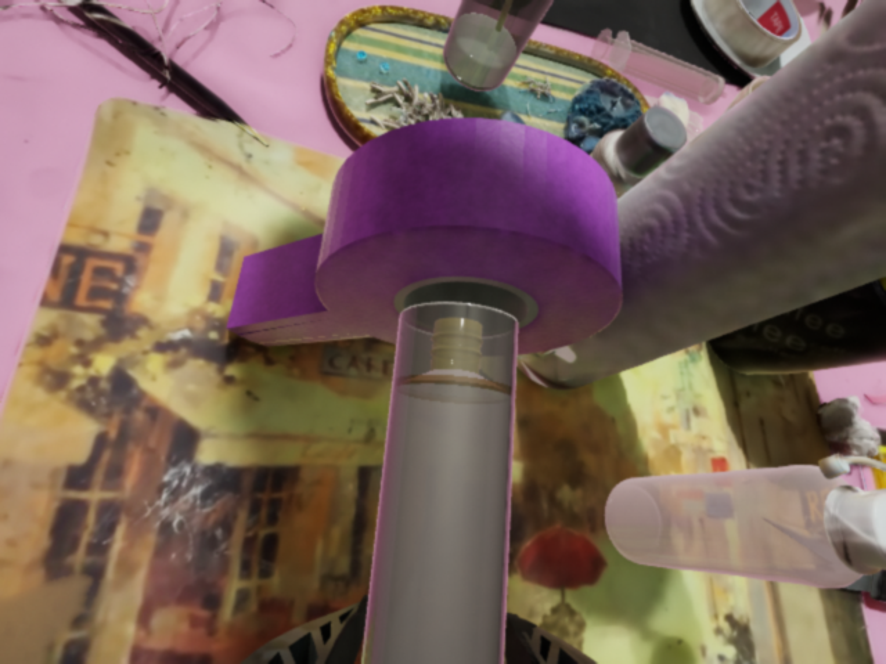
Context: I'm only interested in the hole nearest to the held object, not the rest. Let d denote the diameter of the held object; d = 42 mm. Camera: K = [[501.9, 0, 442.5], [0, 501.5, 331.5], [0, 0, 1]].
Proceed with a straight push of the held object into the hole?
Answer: No. Tilt the held object's back end 5 degrees to the near side, pivoting on its leading end. Shift the held object 2.1 mm right and 5.1 mm to the near side. Then guide it straight in.
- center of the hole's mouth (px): (465, 309)
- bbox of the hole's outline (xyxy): [403, 281, 528, 332]
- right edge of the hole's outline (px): (527, 313)
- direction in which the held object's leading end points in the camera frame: [0.08, -0.96, 0.27]
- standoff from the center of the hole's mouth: 2.7 mm
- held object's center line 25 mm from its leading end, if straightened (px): (453, 390)
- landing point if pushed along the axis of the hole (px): (459, 315)
